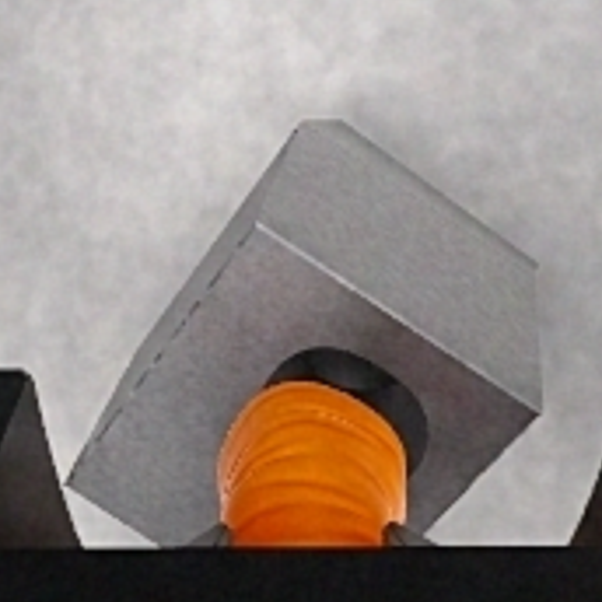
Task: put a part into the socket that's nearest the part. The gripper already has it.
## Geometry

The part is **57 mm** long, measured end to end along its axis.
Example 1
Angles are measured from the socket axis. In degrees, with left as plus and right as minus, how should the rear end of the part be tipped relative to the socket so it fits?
+8°
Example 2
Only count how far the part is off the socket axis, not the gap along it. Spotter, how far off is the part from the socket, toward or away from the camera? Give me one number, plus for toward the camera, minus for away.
+3 mm
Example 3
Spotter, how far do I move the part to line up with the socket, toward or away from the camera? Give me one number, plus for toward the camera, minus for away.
-3 mm
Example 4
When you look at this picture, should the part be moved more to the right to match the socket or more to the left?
right
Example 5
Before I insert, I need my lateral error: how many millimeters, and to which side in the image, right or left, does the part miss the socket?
3 mm, left
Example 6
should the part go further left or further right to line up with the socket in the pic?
further right
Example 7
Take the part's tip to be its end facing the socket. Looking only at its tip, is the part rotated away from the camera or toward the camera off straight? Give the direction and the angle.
Away from the camera, 8°
